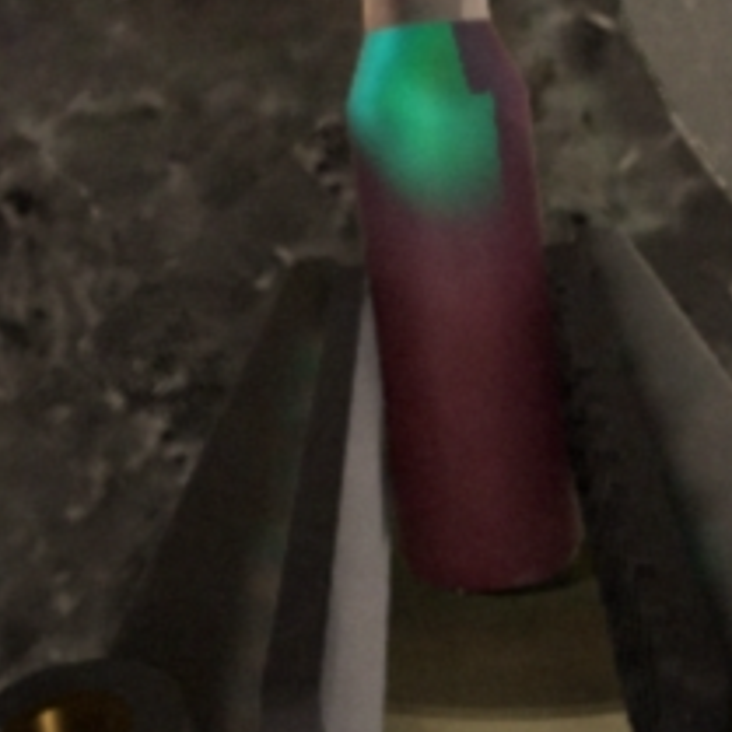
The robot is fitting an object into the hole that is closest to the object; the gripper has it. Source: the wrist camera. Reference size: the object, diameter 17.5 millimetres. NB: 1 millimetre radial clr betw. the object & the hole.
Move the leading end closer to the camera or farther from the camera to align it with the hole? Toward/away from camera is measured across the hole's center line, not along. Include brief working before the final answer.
Leading end at [491, 559], hole at [506, 559]
Gap along the axis ≈ 3.2 mm
Pushed straight in, it lands at [493, 592]
Its miss has a component of 32.9 px closer to the camera
Scale that way ≈ 3.73 px/mm
Offset = 32.9 / 3.73 = 8.8 mm
So: Farther
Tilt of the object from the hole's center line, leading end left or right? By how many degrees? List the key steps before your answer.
Leading end at [491, 559]
50 mm back along its center line: [429, 37]
If it were straight, that would be at [457, 34]
The difference has a component of 28.5 px left
At about 10.41 px/mm, that's 28.5 / 10.41 = 2.7 mm
Its tail end leans asin(2.7 / 50) = 3° that way, so its leading end points right
So: 3 deg right
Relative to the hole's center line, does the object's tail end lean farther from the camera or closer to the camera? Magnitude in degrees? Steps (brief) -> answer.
If it were straight, the object would be seen about 71° from end-on
It's seen about 71° from end-on
Its tail end leans 71 - 71 = 0°
So: 0 deg
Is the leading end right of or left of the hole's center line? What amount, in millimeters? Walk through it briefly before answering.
Leading end at [491, 559], hole at [506, 559]
Gap along the axis ≈ 3.2 mm
Pushed straight in, it lands at [493, 592]
Its miss has a component of 15.6 px left
Scale that way ≈ 10.22 px/mm
Offset = 15.6 / 10.22 = 1.5 mm
So: 1.5 mm left
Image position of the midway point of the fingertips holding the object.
[467, 358]
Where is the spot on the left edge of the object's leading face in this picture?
[401, 566]
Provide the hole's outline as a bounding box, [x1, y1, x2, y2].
[410, 527, 605, 596]
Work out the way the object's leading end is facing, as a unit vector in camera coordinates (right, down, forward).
[0.12, 0.99, -0.04]
